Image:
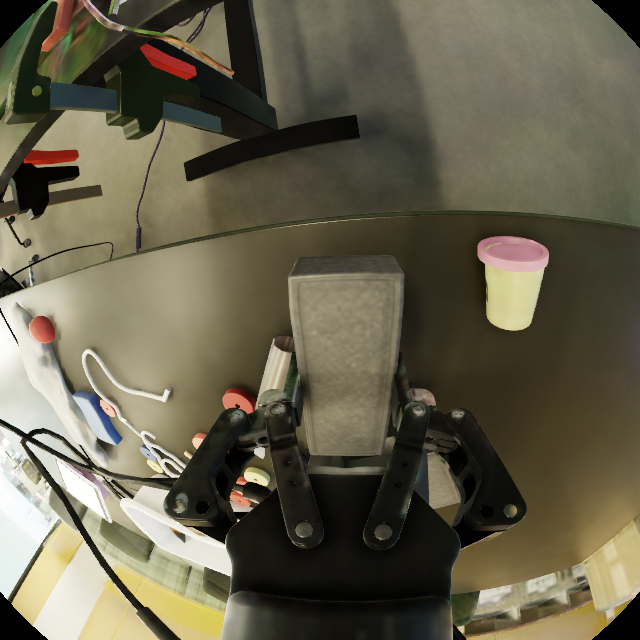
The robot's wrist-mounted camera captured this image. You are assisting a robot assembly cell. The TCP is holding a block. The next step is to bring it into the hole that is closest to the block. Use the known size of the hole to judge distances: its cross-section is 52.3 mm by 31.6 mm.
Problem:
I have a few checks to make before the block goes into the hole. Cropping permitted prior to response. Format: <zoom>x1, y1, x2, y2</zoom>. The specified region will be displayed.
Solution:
<zoom>110, 220, 480, 590</zoom>
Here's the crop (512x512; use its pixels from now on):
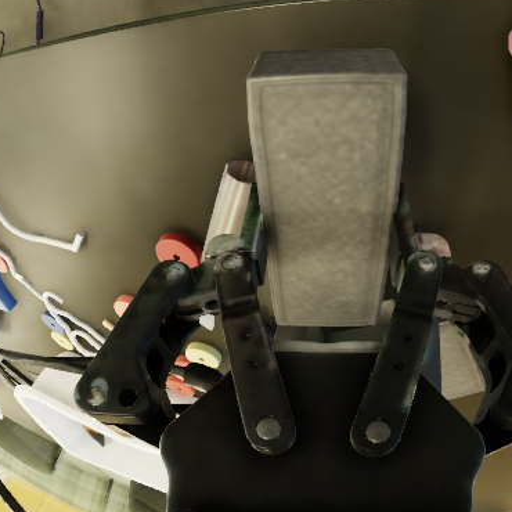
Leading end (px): [326, 305]
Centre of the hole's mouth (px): [349, 328]
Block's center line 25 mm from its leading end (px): [327, 273]
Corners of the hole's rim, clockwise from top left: [311, 314], [395, 298], [394, 344], [300, 357]
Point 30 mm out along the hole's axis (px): [326, 294]
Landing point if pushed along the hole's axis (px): [343, 330]
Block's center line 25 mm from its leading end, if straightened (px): [305, 272]
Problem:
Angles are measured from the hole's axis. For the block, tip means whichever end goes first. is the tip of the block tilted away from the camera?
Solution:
yes
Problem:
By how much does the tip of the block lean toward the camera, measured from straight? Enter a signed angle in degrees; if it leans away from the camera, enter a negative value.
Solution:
-15.1°
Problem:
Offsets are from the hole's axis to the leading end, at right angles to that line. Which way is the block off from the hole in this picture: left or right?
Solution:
left
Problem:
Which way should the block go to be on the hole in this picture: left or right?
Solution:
right
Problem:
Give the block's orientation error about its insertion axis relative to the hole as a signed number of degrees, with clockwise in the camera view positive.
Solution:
-7.8°
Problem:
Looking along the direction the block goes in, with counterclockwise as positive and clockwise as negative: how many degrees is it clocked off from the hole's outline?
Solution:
7.8°
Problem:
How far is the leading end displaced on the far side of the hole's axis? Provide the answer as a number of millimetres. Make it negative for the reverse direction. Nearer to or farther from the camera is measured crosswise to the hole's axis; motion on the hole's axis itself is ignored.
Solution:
1
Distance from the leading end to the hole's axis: 3 mm
